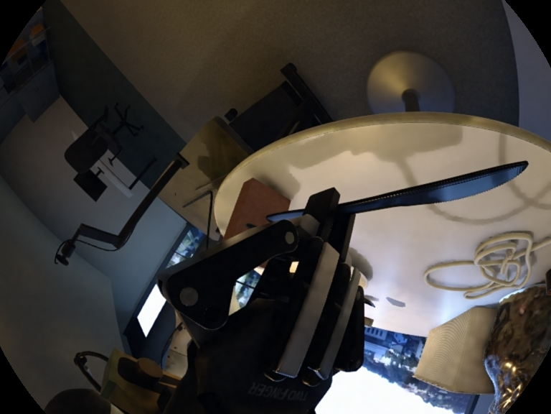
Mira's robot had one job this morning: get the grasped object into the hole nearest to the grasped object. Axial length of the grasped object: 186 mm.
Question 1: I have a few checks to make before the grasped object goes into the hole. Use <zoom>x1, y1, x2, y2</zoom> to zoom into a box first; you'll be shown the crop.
<zoom>210, 170, 310, 270</zoom>
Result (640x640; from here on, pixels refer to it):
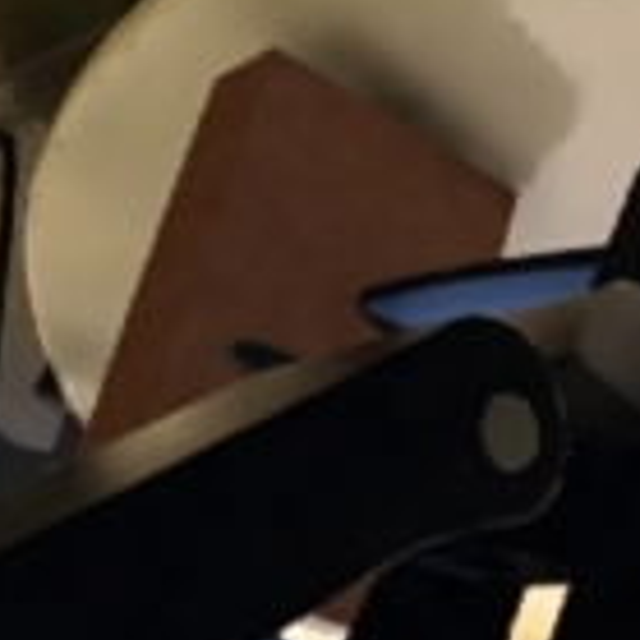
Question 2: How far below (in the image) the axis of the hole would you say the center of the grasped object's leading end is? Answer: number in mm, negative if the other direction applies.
-5.5
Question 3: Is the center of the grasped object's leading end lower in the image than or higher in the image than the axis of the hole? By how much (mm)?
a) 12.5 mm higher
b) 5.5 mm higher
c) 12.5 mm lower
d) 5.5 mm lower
b
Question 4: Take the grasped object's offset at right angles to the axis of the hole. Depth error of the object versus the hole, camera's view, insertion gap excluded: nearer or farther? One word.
farther
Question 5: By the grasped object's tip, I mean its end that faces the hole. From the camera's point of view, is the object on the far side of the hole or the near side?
The far side
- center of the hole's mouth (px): (294, 379)
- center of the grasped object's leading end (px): (385, 327)
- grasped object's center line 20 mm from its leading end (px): (475, 312)
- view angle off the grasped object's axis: 35.3°
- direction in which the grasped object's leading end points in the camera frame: [-0.59, 0.15, 0.79]
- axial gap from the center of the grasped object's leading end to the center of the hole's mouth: 22.5 mm
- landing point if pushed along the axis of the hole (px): (303, 341)
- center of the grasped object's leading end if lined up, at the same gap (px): (377, 369)
